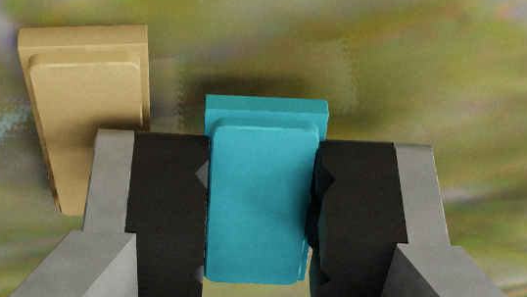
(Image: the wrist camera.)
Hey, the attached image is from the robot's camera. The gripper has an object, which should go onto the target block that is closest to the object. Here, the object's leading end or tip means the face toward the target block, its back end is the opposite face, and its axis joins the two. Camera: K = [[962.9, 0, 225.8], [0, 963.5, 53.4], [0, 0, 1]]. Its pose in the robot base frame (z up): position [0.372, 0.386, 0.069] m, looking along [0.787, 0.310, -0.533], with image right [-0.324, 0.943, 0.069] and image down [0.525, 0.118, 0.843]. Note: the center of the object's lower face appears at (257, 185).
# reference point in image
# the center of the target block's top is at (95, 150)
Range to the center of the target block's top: 13.8 cm
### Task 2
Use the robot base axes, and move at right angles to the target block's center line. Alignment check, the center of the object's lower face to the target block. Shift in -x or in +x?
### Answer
+x
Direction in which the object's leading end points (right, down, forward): [0.01, -0.59, 0.81]
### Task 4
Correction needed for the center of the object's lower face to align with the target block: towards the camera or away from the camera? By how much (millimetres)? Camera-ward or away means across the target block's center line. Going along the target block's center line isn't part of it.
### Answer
0 mm
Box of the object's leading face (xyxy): [197, 93, 327, 264]
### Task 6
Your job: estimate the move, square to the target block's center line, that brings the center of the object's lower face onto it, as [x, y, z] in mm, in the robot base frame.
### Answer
[6.6, -21.5, 0.0]
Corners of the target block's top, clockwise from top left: (24, 66), (140, 62), (147, 212), (60, 216)
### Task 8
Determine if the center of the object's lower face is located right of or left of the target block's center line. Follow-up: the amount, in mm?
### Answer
22 mm right
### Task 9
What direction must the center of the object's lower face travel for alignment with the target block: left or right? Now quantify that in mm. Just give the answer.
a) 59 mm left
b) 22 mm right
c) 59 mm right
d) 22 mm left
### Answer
d
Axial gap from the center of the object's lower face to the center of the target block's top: 7 mm
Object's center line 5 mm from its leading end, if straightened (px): (260, 218)
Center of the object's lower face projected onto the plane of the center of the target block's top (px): (253, 143)
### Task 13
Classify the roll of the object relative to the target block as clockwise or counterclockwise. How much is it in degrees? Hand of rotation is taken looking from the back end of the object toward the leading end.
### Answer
1° clockwise
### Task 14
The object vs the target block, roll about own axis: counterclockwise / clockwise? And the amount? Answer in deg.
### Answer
1° clockwise
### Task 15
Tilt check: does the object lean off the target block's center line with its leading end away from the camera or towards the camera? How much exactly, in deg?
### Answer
21° away
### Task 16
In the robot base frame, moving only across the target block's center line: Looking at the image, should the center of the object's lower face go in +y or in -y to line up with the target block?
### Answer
-y
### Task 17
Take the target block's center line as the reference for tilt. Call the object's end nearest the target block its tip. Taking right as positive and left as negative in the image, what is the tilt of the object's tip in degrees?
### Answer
5°
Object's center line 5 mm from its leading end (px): (258, 211)
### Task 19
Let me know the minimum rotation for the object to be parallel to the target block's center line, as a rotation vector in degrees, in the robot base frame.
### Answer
[-11, 19, 0]
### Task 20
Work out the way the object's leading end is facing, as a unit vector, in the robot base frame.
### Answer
[0.32, 0.19, -0.93]
